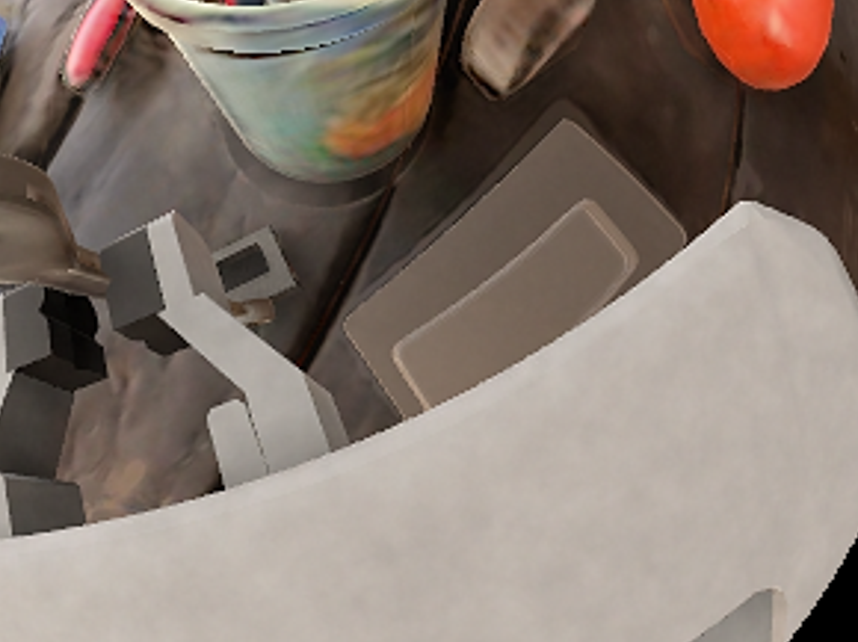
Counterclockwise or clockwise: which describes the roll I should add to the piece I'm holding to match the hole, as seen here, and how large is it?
Counterclockwise, 9°.

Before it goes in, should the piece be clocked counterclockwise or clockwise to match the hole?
counterclockwise

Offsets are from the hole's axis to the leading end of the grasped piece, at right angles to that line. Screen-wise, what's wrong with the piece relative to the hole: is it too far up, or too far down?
It's too far down on the screen.

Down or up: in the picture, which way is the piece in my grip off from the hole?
down

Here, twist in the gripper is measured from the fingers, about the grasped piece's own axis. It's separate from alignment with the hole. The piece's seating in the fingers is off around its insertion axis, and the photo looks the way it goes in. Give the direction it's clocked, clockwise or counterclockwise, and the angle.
clockwise, 9°

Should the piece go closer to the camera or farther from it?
Farther

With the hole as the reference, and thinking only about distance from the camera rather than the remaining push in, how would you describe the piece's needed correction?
Further from the camera
